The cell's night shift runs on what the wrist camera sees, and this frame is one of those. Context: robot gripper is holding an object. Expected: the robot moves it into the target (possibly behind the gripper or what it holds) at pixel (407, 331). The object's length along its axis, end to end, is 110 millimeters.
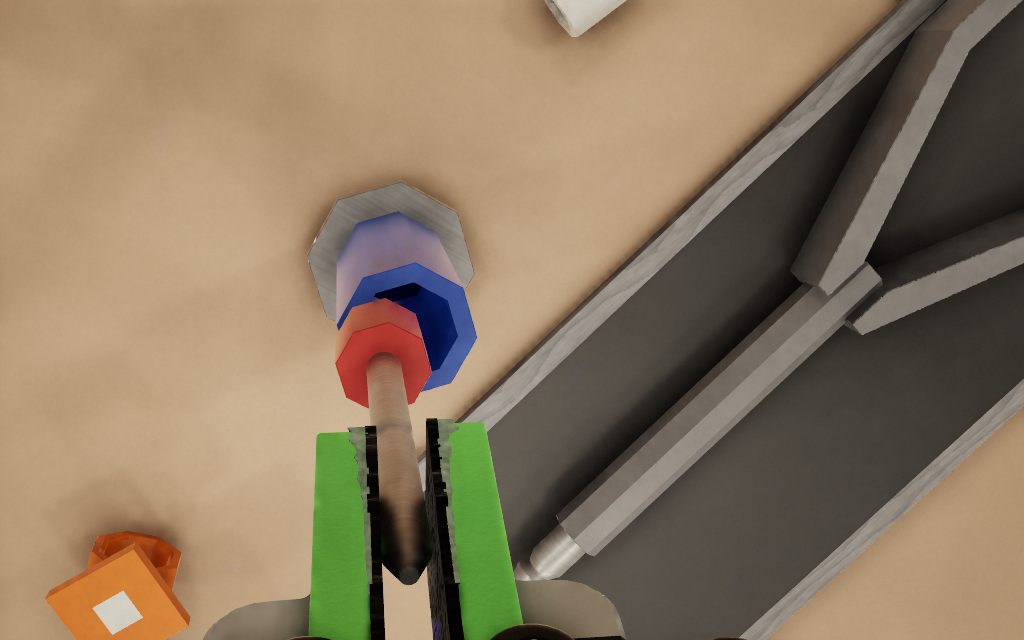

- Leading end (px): x=380, y=340
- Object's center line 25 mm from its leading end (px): x=384, y=374
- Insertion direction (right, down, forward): [-0.15, -0.24, 0.96]
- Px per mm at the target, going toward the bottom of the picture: 4.2
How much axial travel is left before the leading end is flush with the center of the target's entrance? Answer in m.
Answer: Hard to tell when looking along the axis: roughly 0.007 to 0.034 m. A side view would help.
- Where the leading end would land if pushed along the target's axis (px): x=378, y=328
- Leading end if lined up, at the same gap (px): x=410, y=343
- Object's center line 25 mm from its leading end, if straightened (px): x=385, y=373
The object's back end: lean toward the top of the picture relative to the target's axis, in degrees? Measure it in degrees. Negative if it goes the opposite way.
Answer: 0
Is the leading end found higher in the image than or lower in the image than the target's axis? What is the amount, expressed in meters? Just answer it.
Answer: Higher, 0.001 m
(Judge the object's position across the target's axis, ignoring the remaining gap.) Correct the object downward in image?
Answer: Yes
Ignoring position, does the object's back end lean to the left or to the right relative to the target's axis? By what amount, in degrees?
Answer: 0°
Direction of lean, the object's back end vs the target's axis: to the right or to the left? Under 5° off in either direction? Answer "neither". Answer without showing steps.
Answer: neither
